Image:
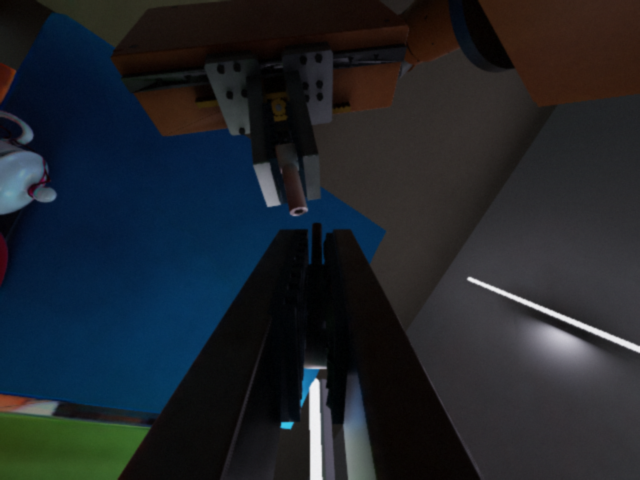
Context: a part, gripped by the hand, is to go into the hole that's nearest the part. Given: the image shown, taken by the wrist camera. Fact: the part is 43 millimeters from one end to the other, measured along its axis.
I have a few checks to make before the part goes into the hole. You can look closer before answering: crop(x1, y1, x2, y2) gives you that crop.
crop(240, 180, 380, 320)
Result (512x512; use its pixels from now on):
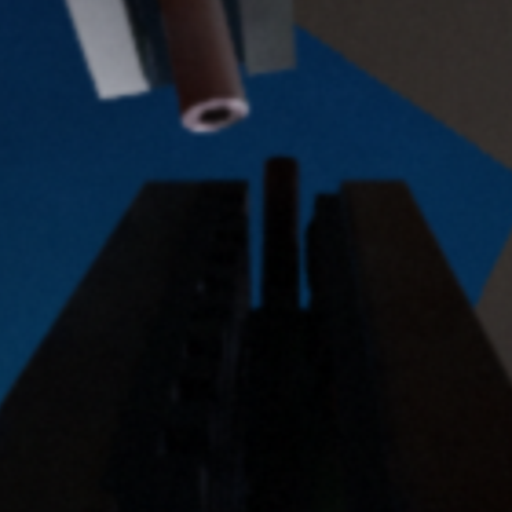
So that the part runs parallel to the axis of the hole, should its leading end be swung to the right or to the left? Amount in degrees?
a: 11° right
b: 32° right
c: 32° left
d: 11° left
d
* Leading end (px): (281, 160)
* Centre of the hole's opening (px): (215, 114)
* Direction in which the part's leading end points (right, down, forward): [0.00, -0.93, 0.37]
